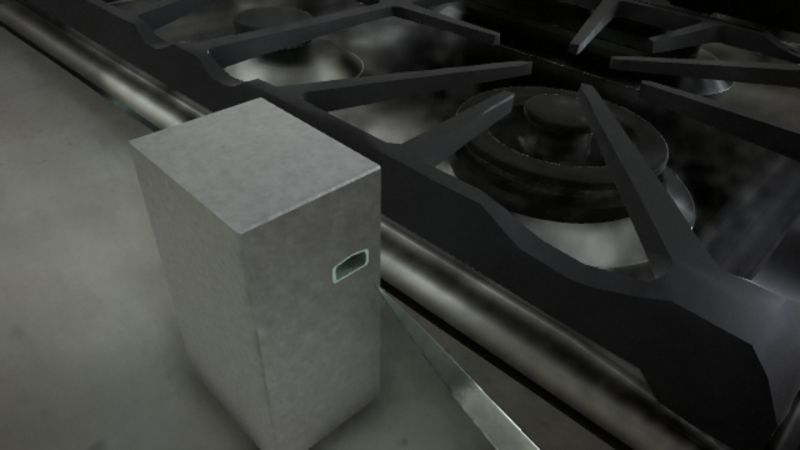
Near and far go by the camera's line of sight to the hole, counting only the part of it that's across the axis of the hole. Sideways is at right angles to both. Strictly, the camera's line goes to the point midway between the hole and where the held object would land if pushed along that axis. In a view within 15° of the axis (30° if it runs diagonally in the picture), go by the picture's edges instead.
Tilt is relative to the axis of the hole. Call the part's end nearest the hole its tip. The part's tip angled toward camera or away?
toward

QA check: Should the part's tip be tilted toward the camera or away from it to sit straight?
The tip should be tilted 15.9° away from the camera.

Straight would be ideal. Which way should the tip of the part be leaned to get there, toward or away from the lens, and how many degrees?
Away from the lens, 15.9°

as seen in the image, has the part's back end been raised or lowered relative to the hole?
it's been lowered.

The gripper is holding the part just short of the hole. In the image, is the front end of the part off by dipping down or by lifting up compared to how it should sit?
up

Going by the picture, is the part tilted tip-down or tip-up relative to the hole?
tip-up
